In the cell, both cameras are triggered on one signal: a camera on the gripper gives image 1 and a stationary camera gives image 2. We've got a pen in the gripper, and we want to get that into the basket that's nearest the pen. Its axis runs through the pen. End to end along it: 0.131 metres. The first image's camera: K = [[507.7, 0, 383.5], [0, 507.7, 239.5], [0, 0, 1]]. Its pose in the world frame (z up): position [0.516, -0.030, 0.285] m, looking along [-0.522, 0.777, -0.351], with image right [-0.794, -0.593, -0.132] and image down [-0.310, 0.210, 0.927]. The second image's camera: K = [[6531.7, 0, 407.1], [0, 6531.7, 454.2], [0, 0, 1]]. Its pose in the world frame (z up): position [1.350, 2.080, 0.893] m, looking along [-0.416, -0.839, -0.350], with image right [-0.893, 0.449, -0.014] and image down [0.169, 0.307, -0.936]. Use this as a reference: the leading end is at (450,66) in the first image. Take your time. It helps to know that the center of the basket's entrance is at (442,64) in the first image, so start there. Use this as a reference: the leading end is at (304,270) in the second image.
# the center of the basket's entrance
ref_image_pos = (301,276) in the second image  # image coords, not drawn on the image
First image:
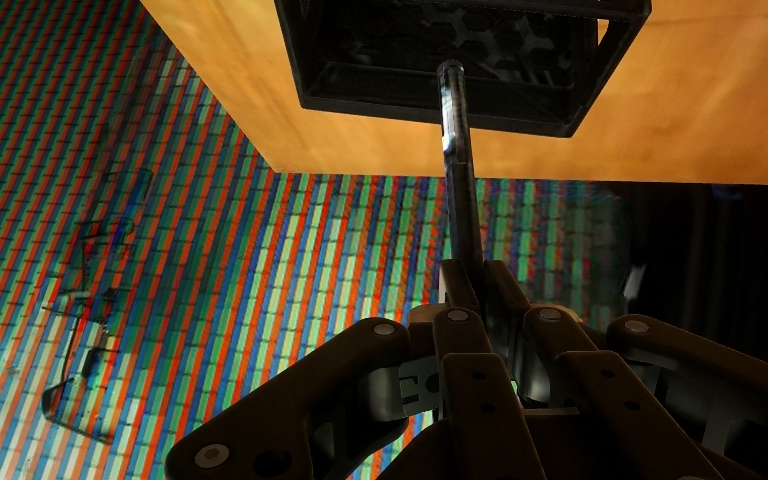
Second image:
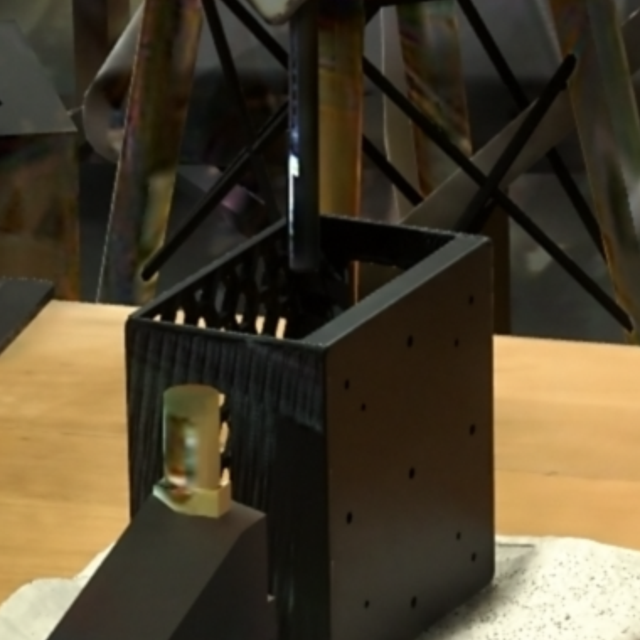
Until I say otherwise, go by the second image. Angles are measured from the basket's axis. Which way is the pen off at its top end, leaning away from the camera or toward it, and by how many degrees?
Away from the camera, 9.1°
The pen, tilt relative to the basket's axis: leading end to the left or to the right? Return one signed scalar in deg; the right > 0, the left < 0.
-1.0
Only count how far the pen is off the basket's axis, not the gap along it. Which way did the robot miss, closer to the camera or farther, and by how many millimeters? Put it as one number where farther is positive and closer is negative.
+3 mm
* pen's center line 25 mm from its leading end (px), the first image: (454,116)
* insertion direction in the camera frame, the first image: [0.13, -0.93, 0.35]
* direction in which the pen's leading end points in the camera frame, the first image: [-0.02, -0.91, 0.41]
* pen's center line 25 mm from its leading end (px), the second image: (304,200)
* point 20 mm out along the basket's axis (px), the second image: (300,222)
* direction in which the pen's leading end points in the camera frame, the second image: [0.00, 0.98, 0.20]
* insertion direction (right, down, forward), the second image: [0.01, 0.94, 0.35]
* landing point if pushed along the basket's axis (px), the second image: (304,273)
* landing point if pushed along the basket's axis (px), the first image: (450,64)
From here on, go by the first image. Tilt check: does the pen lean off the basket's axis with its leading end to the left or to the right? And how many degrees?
8.7° left
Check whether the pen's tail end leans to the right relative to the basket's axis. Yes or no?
yes
